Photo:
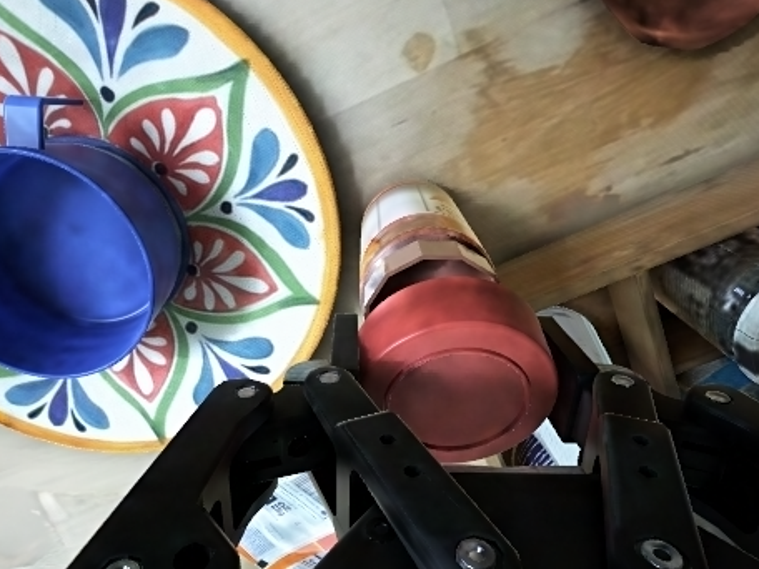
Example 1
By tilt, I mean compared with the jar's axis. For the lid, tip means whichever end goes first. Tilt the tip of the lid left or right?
Left

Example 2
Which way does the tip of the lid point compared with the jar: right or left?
Right

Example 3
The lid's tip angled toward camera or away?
toward
